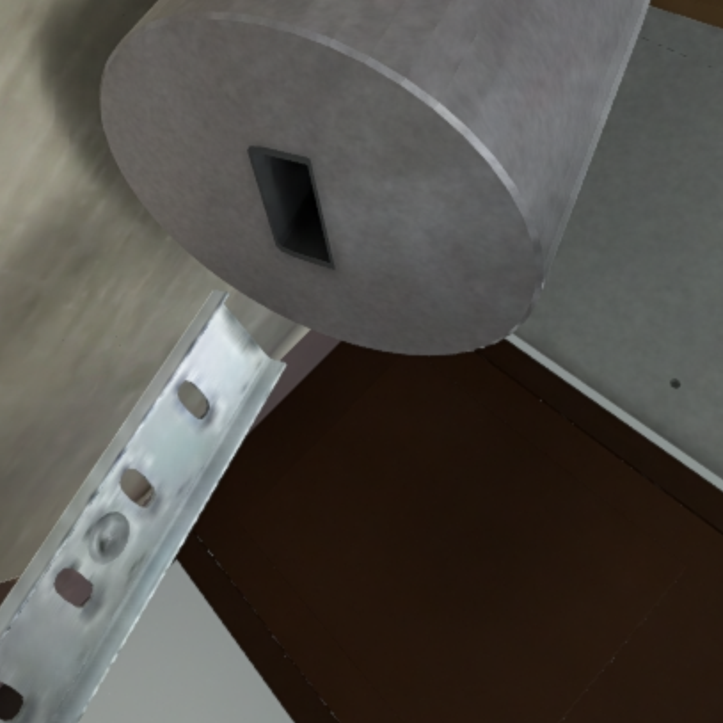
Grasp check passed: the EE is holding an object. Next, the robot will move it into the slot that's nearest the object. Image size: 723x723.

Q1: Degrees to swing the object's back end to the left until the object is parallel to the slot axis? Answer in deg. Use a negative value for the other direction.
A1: -0.9
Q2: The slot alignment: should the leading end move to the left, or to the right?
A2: left
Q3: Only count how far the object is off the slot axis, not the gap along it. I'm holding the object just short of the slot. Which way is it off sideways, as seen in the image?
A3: Right.
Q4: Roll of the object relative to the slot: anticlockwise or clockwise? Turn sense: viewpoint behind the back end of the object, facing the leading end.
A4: anticlockwise
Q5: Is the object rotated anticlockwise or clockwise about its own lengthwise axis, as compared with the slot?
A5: anticlockwise
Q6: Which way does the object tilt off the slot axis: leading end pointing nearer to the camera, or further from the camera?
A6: nearer
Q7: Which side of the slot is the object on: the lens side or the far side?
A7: the far side
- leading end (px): x=249, y=327
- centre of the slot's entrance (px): x=292, y=209
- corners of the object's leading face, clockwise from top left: x=209, y=289, x=227, y=291, x=287, y=364, x=269, y=360
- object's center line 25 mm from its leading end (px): x=148, y=489
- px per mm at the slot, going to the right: 7.1
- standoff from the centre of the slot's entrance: 15.9 mm
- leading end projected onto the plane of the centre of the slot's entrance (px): x=300, y=242
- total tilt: 2.5°
